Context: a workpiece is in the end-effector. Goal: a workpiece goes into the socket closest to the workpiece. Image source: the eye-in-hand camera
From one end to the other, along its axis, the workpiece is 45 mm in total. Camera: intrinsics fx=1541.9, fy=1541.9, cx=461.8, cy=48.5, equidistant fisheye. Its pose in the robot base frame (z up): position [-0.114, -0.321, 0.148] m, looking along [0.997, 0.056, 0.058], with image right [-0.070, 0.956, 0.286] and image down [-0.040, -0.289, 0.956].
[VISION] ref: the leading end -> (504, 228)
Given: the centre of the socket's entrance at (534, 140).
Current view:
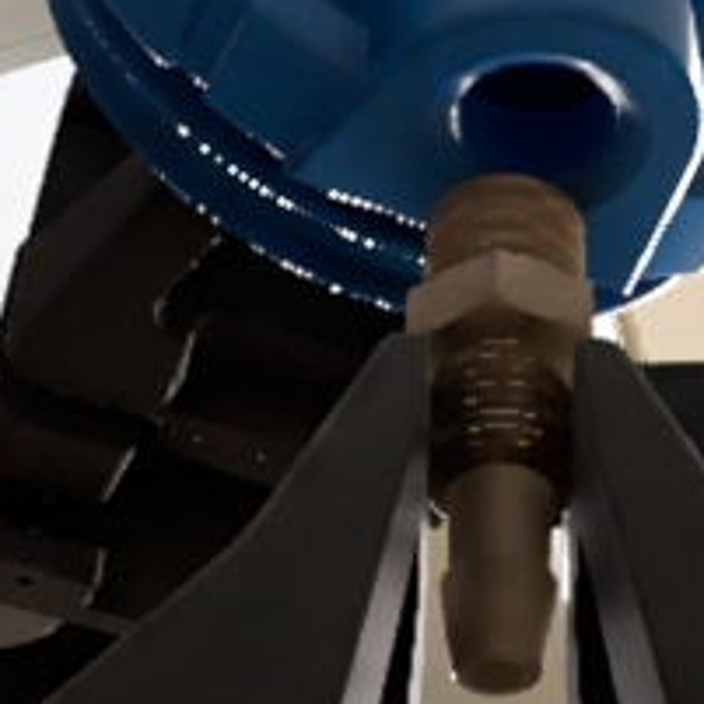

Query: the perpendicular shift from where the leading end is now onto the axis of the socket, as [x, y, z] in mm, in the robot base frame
[-6.0, 3.8, -6.2]
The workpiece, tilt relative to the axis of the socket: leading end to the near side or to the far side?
Far side
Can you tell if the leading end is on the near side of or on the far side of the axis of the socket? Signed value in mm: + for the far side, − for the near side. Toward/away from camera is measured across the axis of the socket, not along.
9
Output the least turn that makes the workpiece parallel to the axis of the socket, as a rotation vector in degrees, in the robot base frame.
[-1, 6, 2]
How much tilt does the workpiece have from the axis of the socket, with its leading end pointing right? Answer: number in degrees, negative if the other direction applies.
0
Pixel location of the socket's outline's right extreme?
(639, 140)
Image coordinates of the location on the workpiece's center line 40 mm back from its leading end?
(498, 620)
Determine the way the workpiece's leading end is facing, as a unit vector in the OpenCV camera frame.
[0.03, -0.57, 0.82]
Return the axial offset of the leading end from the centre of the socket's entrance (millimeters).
2 mm
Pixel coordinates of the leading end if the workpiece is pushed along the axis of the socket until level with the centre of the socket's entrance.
(505, 214)
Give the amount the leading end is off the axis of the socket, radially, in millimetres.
9 mm
